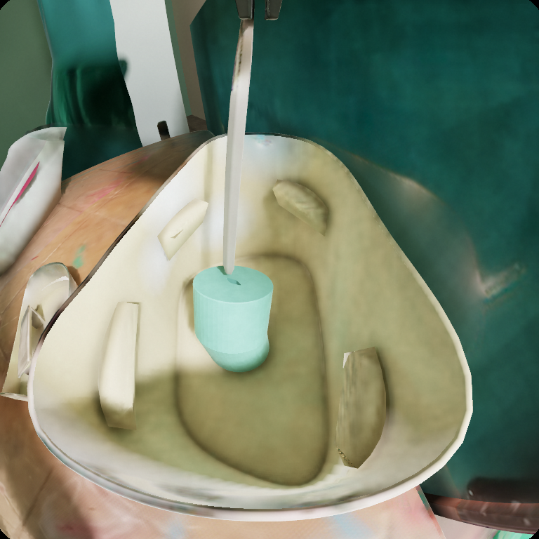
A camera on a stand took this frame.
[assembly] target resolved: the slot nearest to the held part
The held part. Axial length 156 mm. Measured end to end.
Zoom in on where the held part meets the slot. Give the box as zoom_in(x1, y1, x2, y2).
zoom_in(180, 210, 280, 310)
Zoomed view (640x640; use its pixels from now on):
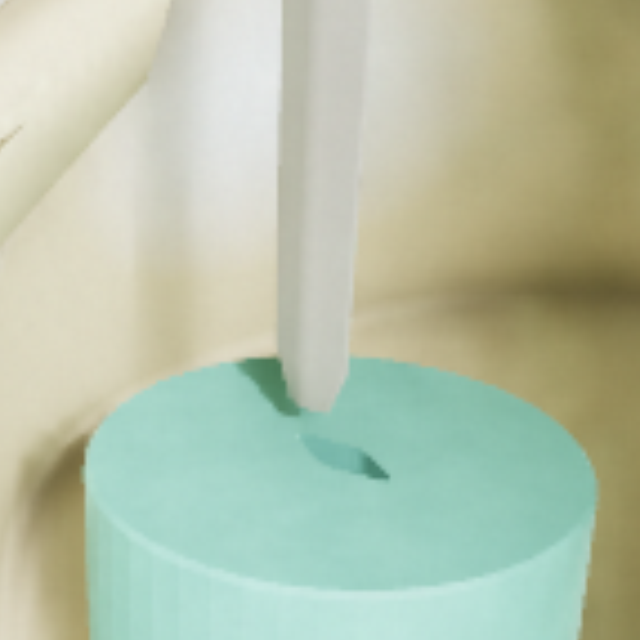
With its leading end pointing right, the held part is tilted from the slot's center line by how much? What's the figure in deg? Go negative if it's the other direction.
+1.5
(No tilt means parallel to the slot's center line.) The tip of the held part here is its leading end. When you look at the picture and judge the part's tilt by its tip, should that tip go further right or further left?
The tip should go further left.
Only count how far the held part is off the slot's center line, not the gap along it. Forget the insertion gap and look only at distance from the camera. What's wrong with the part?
Too far from the camera.
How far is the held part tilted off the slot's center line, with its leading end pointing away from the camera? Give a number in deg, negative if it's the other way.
+8.1
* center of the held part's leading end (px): [308, 405]
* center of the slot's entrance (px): [342, 456]
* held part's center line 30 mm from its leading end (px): [317, 89]
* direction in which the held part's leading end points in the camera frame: [-0.10, 0.84, 0.53]
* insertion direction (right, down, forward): [-0.11, 0.91, 0.40]
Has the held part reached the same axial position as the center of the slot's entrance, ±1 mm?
no
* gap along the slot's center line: 4.2 mm
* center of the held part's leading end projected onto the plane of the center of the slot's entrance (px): [306, 447]
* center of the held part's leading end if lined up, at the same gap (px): [344, 414]
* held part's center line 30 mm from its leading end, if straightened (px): [328, 73]
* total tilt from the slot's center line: 8.3°
